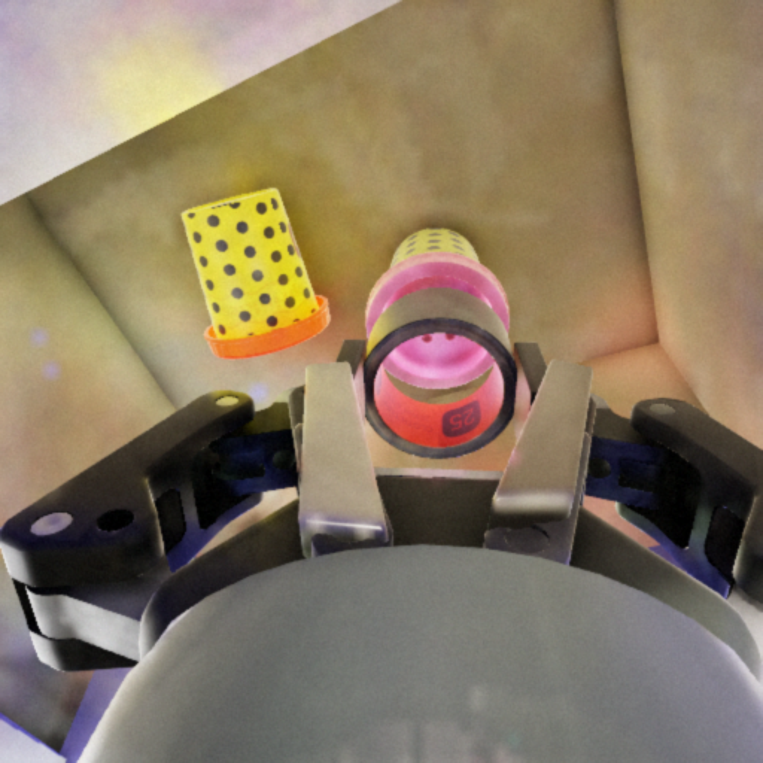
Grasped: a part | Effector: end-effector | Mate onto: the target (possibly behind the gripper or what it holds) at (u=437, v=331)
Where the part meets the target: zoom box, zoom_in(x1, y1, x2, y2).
zoom_in(310, 240, 560, 490)
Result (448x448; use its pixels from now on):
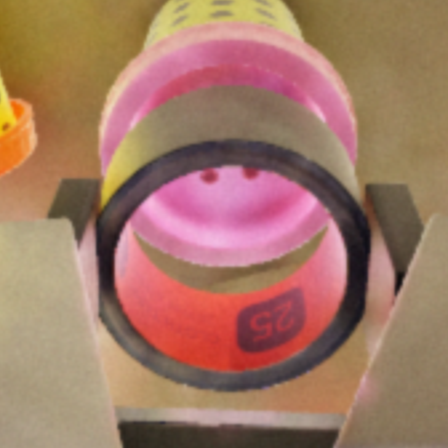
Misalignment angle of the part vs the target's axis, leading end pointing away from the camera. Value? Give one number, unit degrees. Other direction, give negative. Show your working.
Leading end at (228, 205)
20 mm back along its center line: (229, 256)
If it were straight, that would be at (231, 266)
The difference has a component of 9.3 px closer to the camera
At about 5.07 px/mm, that's 9.3 / 5.07 = 1.8 mm
Its tail end leans asin(1.8 / 20) = 5° that way, so its leading end points farther from the camera
=> 5
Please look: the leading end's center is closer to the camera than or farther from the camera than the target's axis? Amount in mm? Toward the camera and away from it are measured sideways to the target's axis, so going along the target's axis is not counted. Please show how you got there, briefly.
Leading end at (228, 205), target at (227, 163)
Gap along the axis ≈ 17.7 mm
Pushed straight on, it lands at (227, 159)
Its miss has a component of 3.6 px closer to the camera
Scale that way ≈ 4.55 px/mm
Offset = 3.6 / 4.55 = 0.8 mm
=> 0.8 mm closer
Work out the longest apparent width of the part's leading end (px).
254
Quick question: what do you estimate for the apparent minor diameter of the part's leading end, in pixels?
229
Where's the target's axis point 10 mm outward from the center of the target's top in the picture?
(228, 188)
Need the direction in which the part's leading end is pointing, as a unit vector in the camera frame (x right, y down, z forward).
[0.08, -0.46, 0.88]
